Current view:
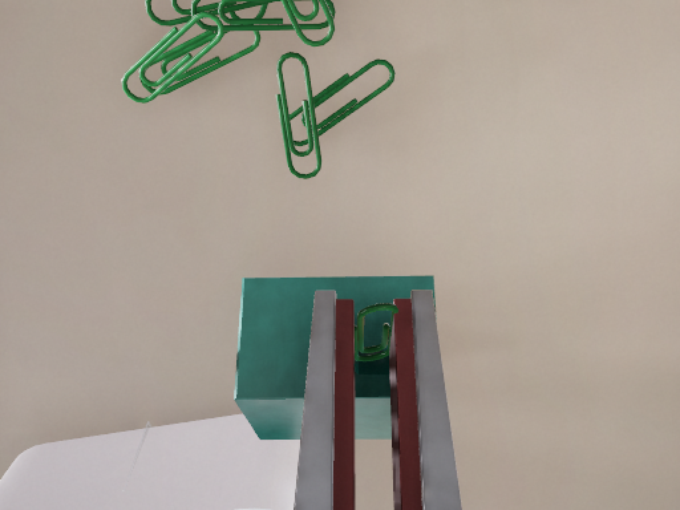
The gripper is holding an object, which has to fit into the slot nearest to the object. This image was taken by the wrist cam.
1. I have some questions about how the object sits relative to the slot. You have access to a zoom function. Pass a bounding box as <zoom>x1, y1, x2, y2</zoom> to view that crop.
<zoom>300, 270, 440, 410</zoom>
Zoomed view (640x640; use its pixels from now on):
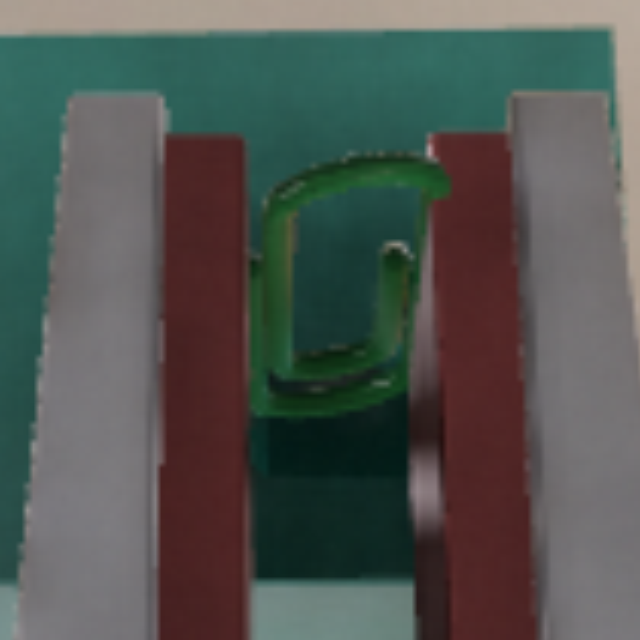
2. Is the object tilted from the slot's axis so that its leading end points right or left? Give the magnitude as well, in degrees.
Left, 1°
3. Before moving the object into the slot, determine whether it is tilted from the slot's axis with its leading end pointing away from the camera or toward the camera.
Away
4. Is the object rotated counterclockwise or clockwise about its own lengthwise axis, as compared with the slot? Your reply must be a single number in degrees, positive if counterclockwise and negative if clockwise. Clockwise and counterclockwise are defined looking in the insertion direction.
10
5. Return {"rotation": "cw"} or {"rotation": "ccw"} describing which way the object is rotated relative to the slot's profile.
{"rotation": "ccw"}
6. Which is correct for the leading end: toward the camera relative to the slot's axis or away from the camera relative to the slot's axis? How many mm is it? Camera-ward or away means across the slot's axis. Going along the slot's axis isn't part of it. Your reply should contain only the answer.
Toward, 0.1 mm
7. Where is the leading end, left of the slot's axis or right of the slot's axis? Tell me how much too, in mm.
Left, 2.1 mm
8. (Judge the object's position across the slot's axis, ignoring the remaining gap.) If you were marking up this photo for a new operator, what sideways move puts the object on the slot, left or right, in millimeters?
Right, 2.1 mm
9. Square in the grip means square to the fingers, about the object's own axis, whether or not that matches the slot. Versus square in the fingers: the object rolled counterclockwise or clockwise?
Counterclockwise
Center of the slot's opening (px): [379, 420]
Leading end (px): [331, 404]
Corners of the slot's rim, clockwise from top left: [243, 368], [512, 366], [517, 474], [243, 476]
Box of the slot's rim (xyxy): [243, 366, 517, 476]
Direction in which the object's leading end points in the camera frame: [0.03, 0.41, 0.91]
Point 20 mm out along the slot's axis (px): [387, 262]
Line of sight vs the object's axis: 16°
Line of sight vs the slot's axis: 18°
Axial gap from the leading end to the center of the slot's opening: 2.4 mm
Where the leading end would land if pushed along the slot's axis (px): [331, 421]
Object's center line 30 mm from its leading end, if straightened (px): [334, 141]
